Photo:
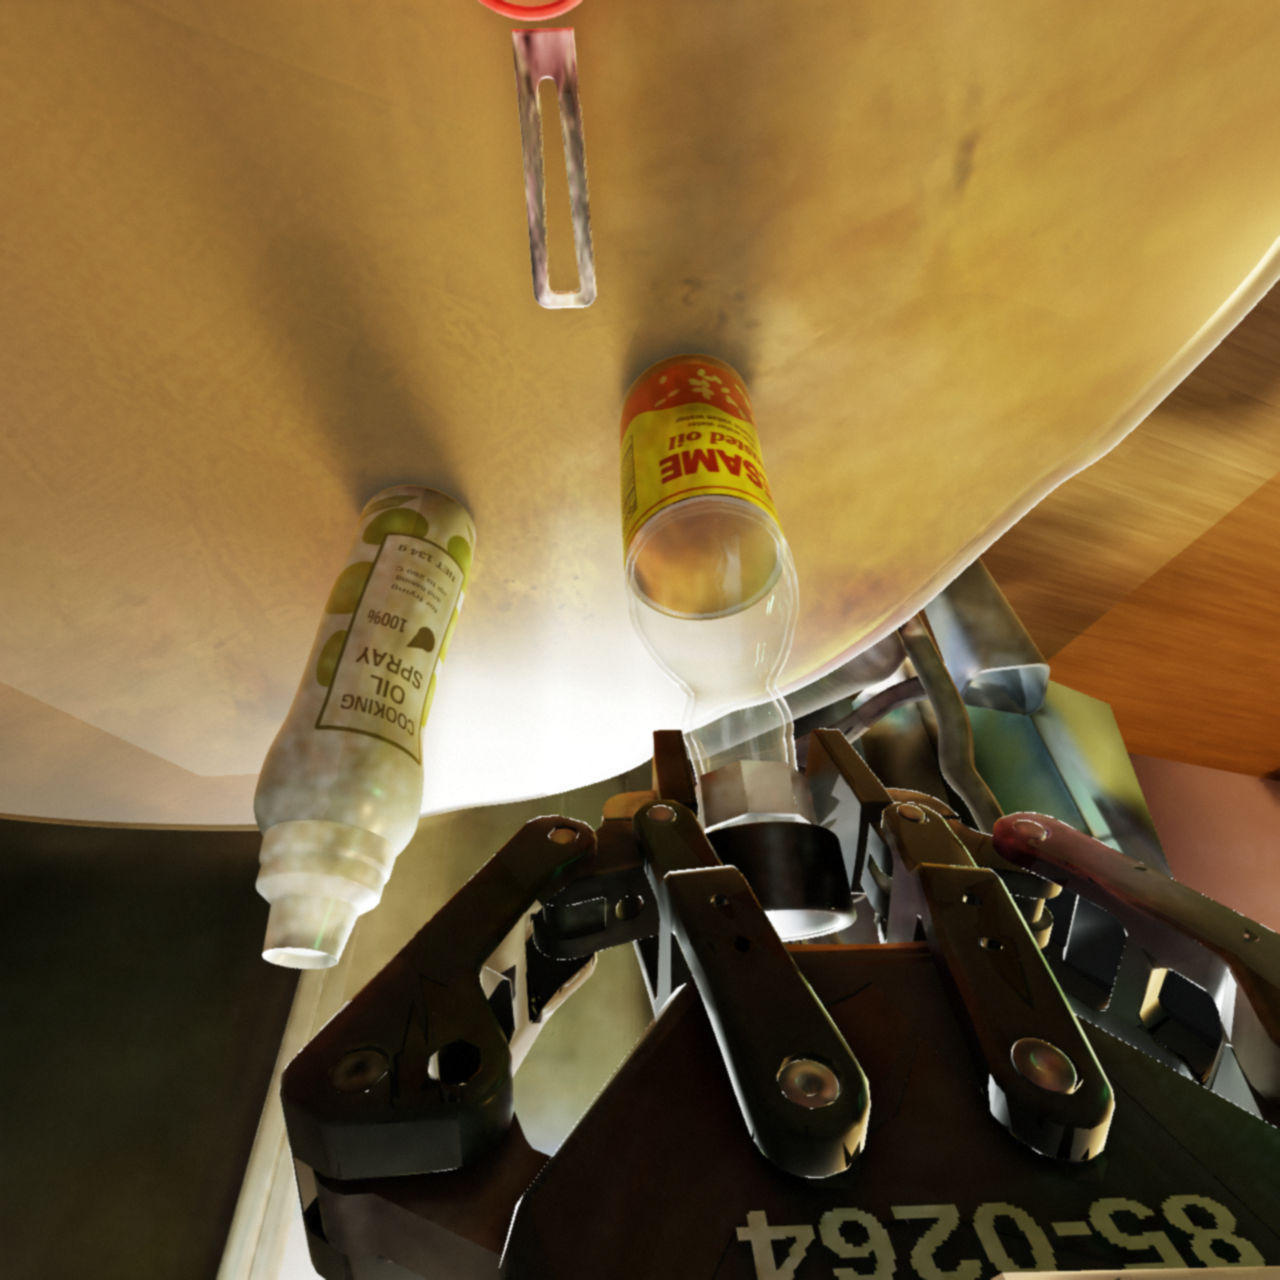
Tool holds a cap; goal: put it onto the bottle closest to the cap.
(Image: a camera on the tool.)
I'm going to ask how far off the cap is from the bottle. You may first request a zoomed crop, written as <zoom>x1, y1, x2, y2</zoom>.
<zoom>650, 690, 890, 930</zoom>
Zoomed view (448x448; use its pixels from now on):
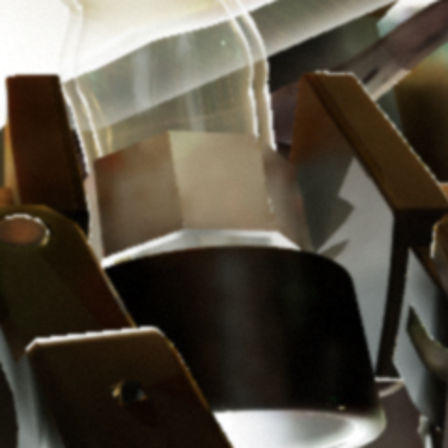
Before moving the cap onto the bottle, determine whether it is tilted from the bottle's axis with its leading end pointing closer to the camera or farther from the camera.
Closer
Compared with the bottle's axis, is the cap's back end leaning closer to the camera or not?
No
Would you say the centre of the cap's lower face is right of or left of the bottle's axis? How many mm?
0.1 mm left
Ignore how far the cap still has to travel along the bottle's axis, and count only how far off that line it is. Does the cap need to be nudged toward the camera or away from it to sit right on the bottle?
Away from it
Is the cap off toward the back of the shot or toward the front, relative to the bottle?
Toward the front
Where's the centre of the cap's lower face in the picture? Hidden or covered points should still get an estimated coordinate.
(202, 292)
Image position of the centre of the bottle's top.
(201, 280)
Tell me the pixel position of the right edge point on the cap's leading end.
(354, 277)
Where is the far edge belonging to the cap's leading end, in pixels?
(209, 332)
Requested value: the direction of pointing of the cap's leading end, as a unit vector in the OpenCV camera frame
[-0.04, -0.82, 0.57]
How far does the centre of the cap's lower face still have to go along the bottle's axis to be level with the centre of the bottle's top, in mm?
6.7 mm
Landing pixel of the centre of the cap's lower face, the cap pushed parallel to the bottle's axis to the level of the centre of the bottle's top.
(193, 240)
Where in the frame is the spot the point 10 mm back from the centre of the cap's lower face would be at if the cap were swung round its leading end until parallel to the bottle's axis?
(216, 376)
